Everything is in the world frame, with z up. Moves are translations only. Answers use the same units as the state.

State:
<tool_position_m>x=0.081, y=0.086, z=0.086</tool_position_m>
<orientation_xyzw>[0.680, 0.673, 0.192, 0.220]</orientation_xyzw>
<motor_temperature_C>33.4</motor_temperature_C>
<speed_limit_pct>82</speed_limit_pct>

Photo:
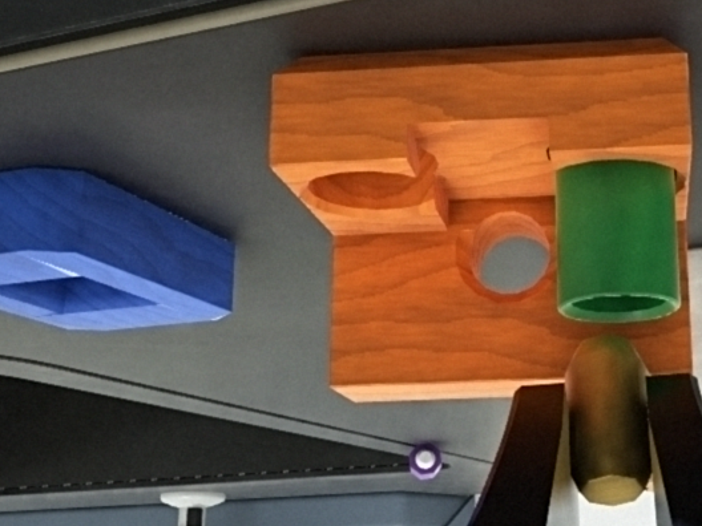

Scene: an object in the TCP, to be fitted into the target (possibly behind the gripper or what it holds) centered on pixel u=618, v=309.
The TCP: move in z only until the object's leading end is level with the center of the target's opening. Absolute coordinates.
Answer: x=0.081, y=0.086, z=0.080
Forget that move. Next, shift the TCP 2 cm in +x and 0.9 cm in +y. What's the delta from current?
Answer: x=0.020, y=0.009, z=0.000
